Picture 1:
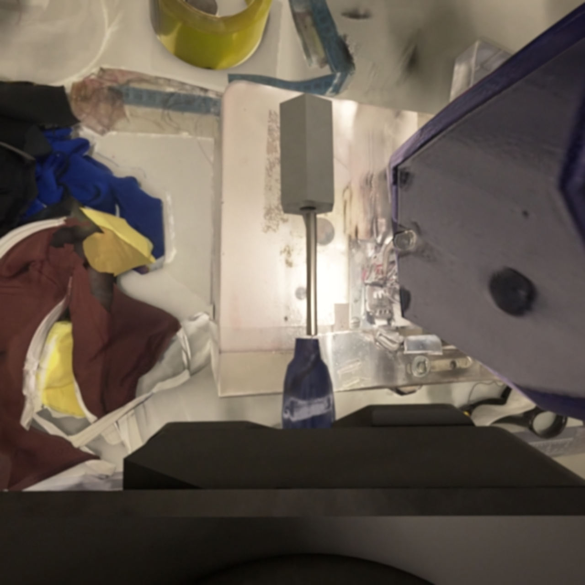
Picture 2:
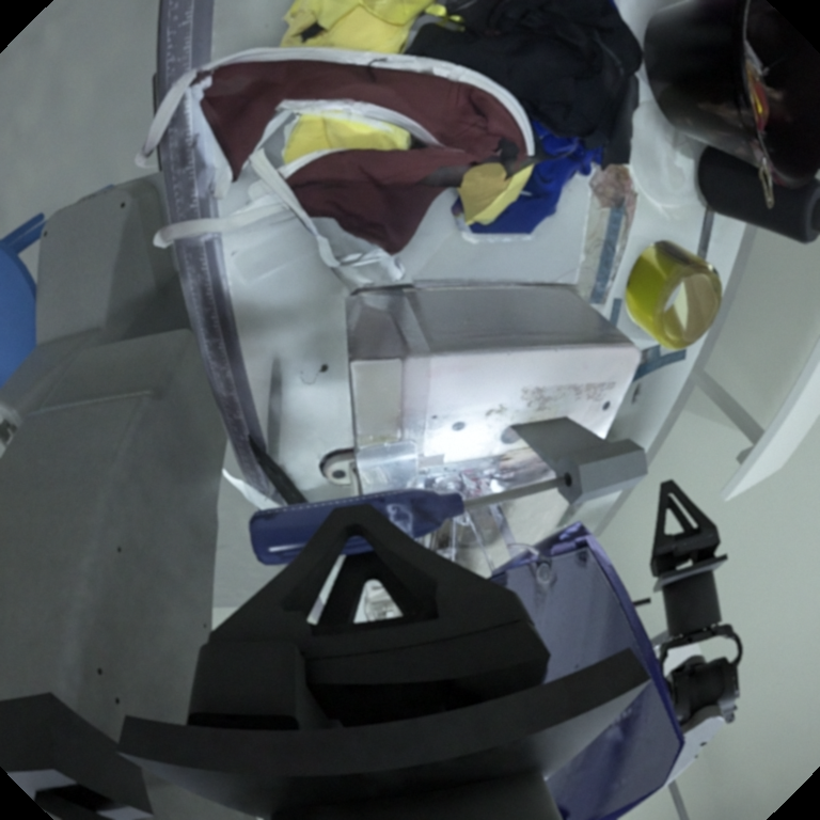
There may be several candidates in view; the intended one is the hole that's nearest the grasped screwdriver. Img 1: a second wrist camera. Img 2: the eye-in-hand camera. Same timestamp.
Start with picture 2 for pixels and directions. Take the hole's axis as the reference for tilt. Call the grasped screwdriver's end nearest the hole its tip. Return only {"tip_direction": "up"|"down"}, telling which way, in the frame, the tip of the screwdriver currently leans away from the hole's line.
{"tip_direction": "up"}
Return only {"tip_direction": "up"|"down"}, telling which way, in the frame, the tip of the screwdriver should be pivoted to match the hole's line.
{"tip_direction": "down"}
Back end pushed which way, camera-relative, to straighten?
Away from the camera.
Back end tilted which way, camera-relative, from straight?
Toward the camera.
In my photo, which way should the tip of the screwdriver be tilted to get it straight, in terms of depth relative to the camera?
Toward the camera
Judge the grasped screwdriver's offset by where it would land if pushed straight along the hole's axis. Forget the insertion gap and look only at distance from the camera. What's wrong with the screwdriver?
Too far from the camera.
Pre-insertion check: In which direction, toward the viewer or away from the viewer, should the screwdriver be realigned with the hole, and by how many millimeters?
Toward the viewer, 2.4 mm
